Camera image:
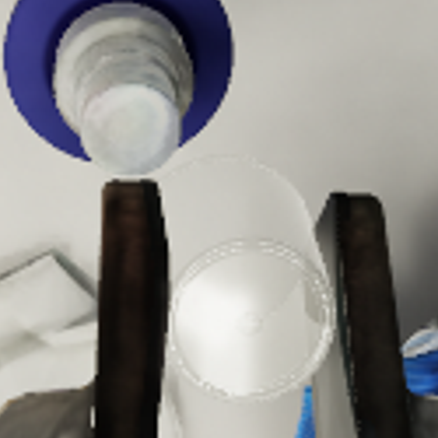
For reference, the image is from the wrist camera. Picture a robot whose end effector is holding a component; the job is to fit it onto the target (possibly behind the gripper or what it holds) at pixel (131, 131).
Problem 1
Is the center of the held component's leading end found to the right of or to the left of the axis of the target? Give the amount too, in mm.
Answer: 10 mm right

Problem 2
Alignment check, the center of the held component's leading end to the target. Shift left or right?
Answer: left

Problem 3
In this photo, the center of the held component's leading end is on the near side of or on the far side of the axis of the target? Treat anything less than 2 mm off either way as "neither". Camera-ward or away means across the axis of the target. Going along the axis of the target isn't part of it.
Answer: far side

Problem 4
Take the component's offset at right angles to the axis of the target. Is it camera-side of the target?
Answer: No.

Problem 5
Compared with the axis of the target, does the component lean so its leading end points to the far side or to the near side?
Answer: far side
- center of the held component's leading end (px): (222, 244)
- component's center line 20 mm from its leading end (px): (237, 288)
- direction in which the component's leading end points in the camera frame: [-0.13, -0.21, 0.97]
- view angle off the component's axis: 17°
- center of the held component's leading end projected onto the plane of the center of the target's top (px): (197, 169)
